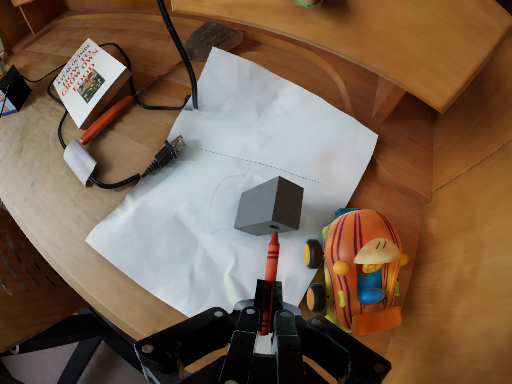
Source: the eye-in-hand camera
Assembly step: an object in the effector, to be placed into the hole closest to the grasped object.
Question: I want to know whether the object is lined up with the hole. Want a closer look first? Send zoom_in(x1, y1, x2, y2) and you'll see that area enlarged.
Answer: zoom_in(220, 210, 320, 310)
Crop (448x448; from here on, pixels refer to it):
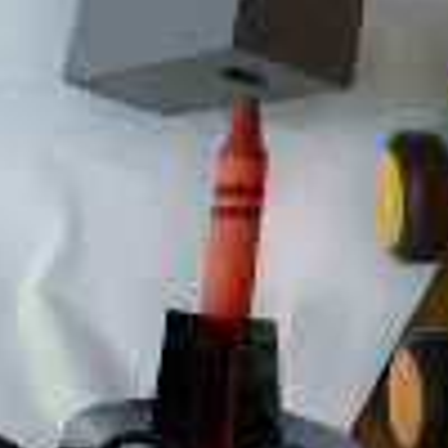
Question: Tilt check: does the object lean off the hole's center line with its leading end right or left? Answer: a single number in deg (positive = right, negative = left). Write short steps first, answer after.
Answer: Leading end at (249, 96)
50 mm back along its center line: (219, 367)
If it were straight, that would be at (200, 365)
The difference has a component of 18.6 px right
At about 5.69 px/mm, that's 18.6 / 5.69 = 3.3 mm
Its rear end leans asin(3.3 / 50) = 4° that way, so its leading end points left
So: -4
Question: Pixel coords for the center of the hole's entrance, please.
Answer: (249, 78)
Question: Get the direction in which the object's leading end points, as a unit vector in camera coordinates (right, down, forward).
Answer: [0.12, -0.93, 0.35]
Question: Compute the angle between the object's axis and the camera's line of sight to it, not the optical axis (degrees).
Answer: 78
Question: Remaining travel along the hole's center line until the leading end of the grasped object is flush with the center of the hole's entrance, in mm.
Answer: 1.3 mm
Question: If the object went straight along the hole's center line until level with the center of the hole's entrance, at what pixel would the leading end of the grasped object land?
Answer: (251, 89)
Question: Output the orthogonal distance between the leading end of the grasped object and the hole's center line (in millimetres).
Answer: 7.9
